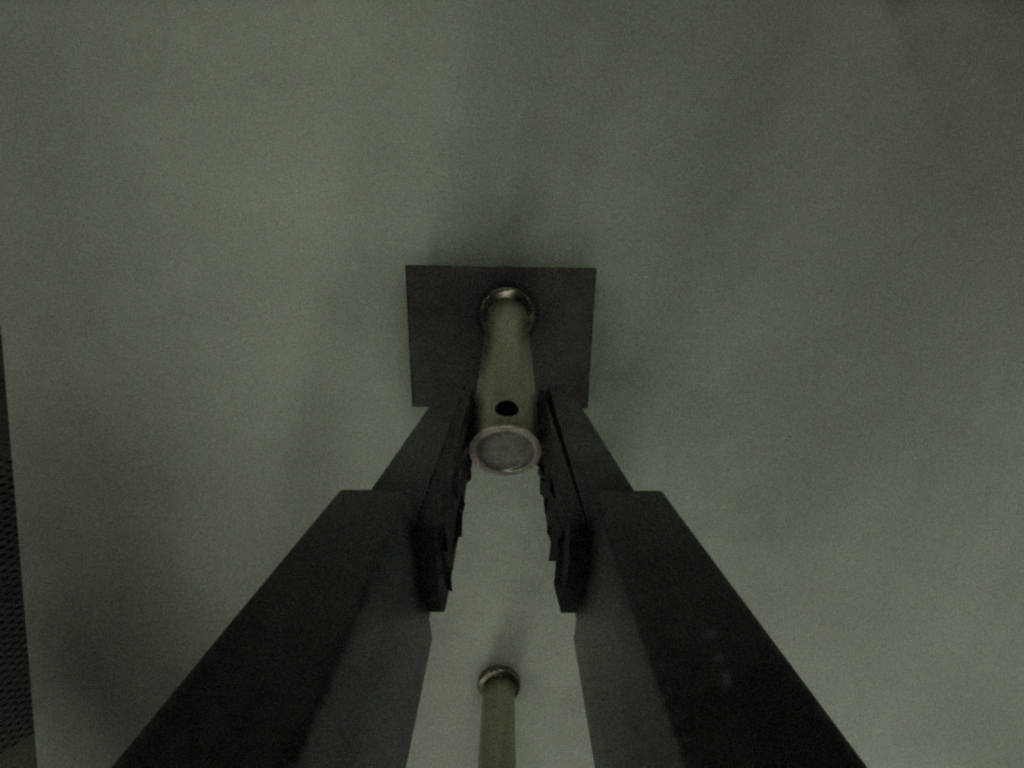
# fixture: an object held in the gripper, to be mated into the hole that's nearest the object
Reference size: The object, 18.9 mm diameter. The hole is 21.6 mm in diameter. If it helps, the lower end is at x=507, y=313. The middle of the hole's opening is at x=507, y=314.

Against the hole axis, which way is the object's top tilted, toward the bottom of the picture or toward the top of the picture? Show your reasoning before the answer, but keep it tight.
Lower end at x=507, y=313
50 mm back along its center line: x=506, y=405
If it were straight, that would be at x=506, y=305
The difference has a component of 102.2 px toward the bottom of the picture
At about 4.9 px/mm, that's 102.2 / 4.9 = 20.9 mm
Its top leans asin(20.9 / 50) = 25° that way, so its lower end points toward the top of the picture
=> down
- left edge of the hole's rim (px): x=480, y=314
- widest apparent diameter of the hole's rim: 57 px
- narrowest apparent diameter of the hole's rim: 55 px
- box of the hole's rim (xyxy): [480, 285, 535, 342]
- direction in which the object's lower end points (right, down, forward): [-0.01, -0.59, 0.81]
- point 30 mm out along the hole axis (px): x=507, y=311
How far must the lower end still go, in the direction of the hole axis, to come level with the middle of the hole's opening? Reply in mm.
Hard to tell when looking along the axis: about 5 to 19 mm. A look from the side would settle it.
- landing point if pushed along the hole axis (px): x=507, y=314
